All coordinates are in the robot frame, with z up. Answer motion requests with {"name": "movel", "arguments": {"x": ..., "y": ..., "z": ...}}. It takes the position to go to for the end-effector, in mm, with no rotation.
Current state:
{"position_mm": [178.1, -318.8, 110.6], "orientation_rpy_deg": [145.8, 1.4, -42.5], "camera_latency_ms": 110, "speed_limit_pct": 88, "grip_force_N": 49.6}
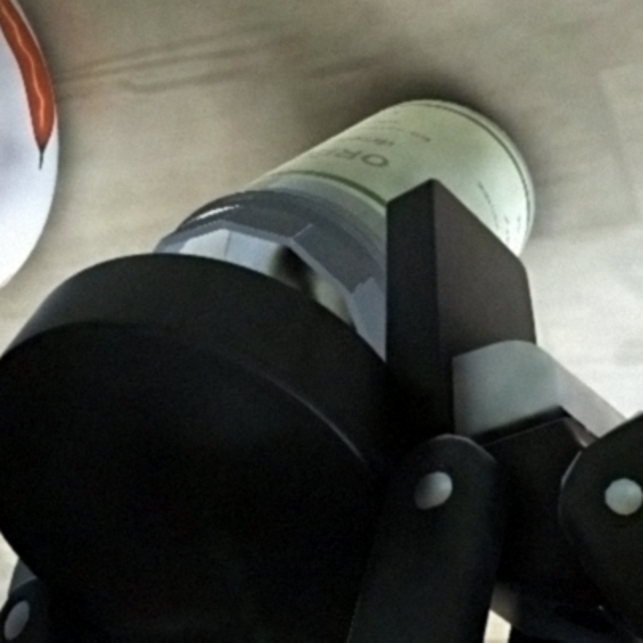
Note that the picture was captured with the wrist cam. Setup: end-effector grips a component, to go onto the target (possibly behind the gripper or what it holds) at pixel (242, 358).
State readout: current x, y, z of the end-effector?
[178.1, -318.8, 110.6]

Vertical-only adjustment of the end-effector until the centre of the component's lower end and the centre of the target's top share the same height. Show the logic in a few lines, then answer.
Now at [178.1, -318.8, 110.6]
Move by [0.0, 0.0, -36.4]
x: 178.1 + 0.0 = 178.1
y: -318.8 + 0.0 = -318.8
z: 110.6 - 36.4 = 74.2
Answer: {"name": "movel", "arguments": {"x": 178.1, "y": -318.8, "z": 74.2}}
